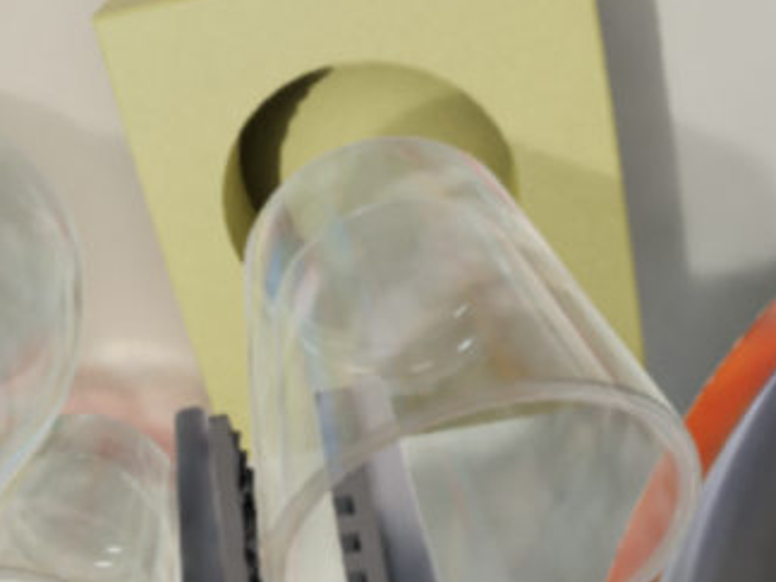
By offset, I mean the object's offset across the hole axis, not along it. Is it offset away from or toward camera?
Away
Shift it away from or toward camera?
Toward
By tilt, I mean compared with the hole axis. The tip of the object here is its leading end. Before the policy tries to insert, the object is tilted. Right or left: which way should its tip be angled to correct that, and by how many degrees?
Right, 15 degrees
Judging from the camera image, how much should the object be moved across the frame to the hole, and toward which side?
2 mm toward the left
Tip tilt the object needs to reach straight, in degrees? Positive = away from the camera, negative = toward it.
+11°
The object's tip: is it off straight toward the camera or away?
Toward, by 11°.
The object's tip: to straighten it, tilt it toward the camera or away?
Away, by 11°.
